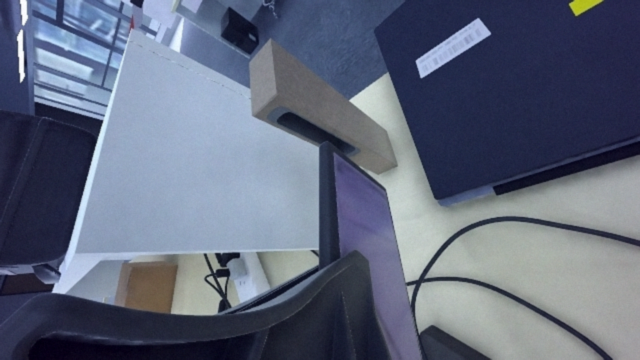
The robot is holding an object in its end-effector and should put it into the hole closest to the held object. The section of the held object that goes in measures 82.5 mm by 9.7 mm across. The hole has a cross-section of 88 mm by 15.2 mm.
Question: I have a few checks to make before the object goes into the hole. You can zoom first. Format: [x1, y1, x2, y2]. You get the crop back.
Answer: [200, 60, 400, 260]
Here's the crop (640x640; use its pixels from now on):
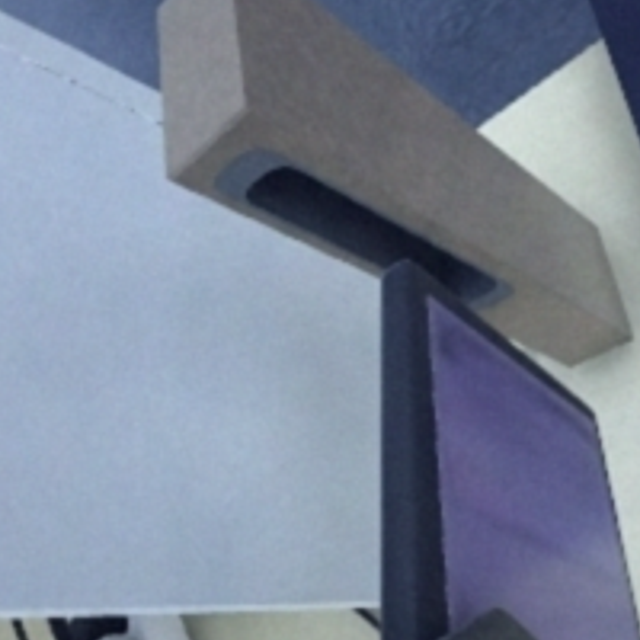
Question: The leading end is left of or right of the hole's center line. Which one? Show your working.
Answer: Leading end at [498, 345], hole at [389, 246]
Gap along the axis ≈ 30.6 mm
Pushed straight in, it lands at [474, 245]
Its miss has a component of 83.3 px right
Scale that way ≈ 3.79 px/mm
Offset = 83.3 / 3.79 = 22.0 mm
Answer: Right
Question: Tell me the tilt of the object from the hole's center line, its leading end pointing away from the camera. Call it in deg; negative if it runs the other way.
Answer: +15
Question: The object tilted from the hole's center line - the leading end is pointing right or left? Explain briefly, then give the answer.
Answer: Leading end at [498, 345]
50 mm back along its center line: [521, 526]
If it were straight, that would be at [546, 541]
The difference has a component of 23.5 px left
At about 4.61 px/mm, that's 23.5 / 4.61 = 5.1 mm
Its tail end leans asin(5.1 / 50) = 6° that way, so its leading end points right
Answer: Right
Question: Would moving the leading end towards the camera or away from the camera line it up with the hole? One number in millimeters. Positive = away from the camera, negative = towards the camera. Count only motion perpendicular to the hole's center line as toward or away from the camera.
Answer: -8.5
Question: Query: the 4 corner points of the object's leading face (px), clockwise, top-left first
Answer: [379, 269], [406, 251], [593, 406], [569, 417]
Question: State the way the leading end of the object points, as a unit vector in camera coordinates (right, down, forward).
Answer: [-0.01, -0.80, 0.60]
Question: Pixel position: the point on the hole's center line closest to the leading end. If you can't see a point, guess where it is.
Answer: [409, 350]
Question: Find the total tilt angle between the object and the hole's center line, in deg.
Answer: 16
